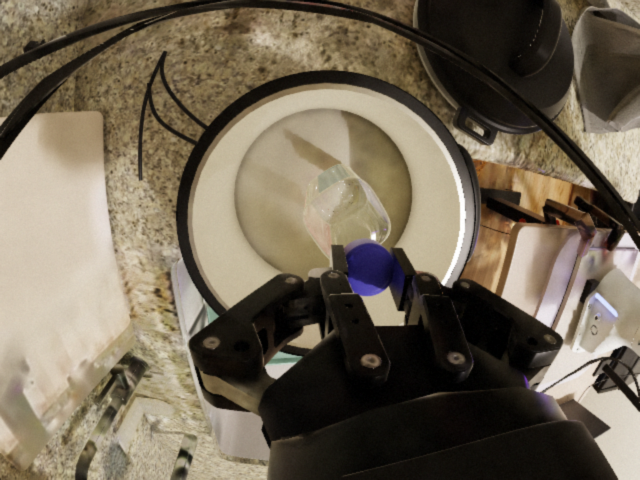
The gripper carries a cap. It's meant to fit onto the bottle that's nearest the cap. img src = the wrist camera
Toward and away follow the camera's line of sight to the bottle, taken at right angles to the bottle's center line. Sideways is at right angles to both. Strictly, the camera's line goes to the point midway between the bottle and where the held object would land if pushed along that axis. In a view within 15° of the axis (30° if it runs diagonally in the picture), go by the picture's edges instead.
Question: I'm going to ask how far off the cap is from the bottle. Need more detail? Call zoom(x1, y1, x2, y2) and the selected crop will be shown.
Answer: zoom(320, 200, 420, 300)
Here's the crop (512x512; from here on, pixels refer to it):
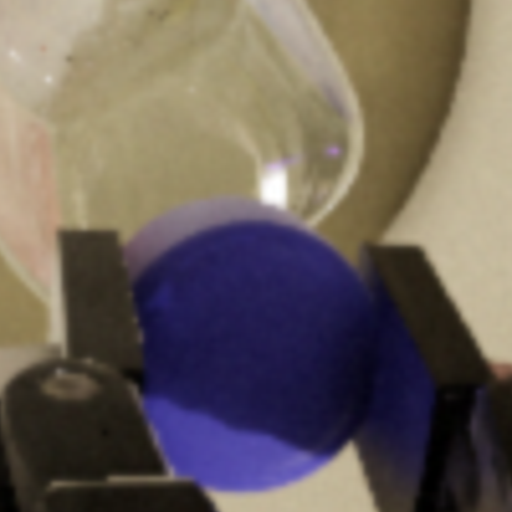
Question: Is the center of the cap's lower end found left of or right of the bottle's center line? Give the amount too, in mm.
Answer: right, 0.5 mm
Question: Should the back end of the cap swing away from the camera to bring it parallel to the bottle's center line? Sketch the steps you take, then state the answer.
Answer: Leading end at (223, 325)
20 mm back along its center line: (254, 369)
If it were straight, that would be at (252, 405)
The difference has a component of 31.1 px toward the camera
At about 8.16 px/mm, that's 31.1 / 8.16 = 3.8 mm
Its back end leans asin(3.8 / 20) = 11° that way, so its leading end points away from the camera
Final answer: yes
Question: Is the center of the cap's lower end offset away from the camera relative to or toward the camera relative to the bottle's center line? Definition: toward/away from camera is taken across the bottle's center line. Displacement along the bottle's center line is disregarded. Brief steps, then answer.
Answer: Leading end at (223, 325), bottle at (183, 228)
Gap along the axis ≈ 14.4 mm
Pushed straight on, it lands at (206, 278)
Its miss has a component of 54.3 px away from the camera
Scale that way ≈ 7.22 px/mm
Offset = 54.3 / 7.22 = 7.5 mm
Final answer: away
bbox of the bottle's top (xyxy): [82, 131, 283, 320]
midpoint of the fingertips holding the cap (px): (231, 311)
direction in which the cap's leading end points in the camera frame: [-0.02, -0.15, 0.99]
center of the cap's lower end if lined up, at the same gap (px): (200, 273)
